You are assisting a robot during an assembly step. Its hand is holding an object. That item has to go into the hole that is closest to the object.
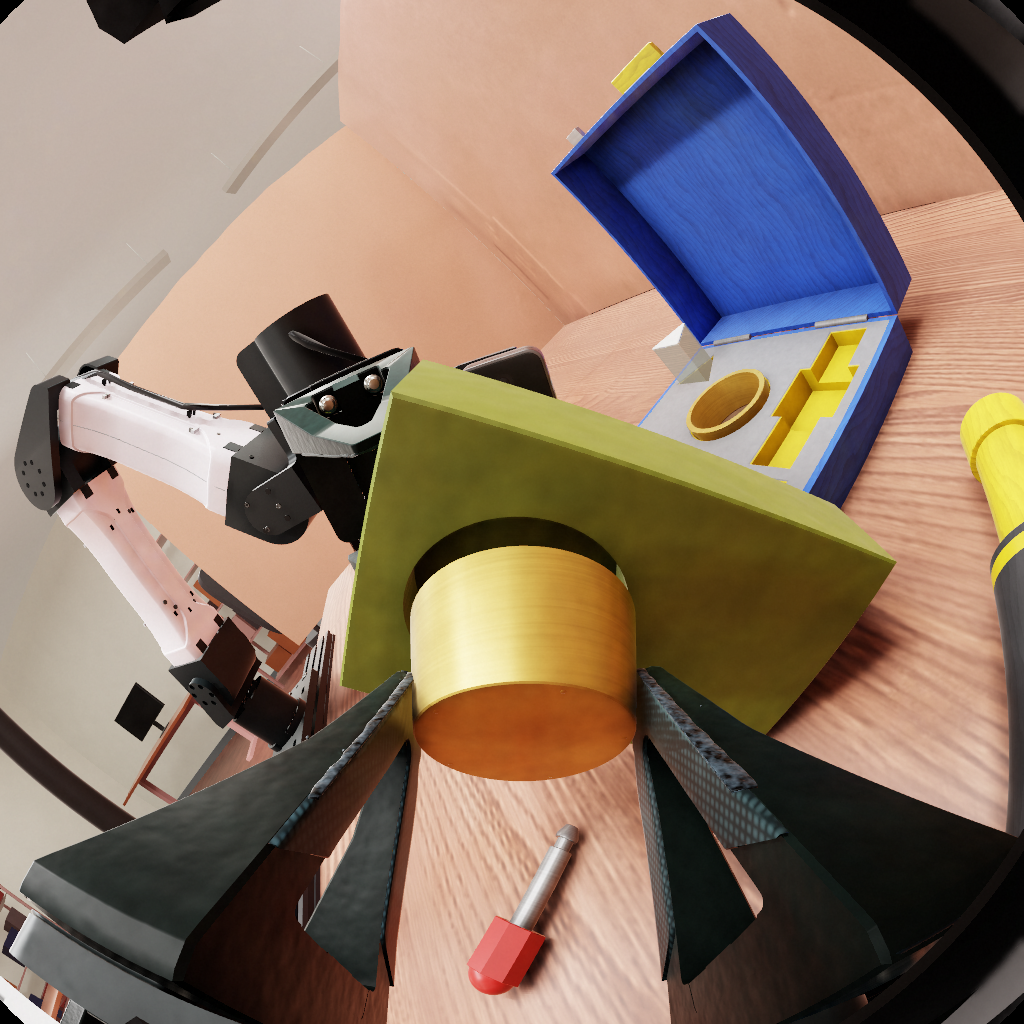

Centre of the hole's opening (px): (516, 617)
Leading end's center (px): (523, 629)
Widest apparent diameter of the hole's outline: 225 px
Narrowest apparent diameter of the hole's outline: 175 px
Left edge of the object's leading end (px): (412, 629)
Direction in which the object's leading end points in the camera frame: [0.00, -0.60, 0.80]
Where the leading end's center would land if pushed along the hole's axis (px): (522, 606)

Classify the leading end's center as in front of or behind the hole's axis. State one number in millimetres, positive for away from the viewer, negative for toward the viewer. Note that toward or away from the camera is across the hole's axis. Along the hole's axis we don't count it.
-3.5

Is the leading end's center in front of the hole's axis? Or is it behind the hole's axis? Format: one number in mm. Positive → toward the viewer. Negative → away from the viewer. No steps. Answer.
3.5

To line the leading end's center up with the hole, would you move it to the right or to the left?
Left

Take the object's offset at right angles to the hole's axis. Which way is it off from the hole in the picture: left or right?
Right

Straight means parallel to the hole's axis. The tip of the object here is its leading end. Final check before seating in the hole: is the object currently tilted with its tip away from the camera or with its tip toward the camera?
It is tilted with its tip 9.3° toward the camera.
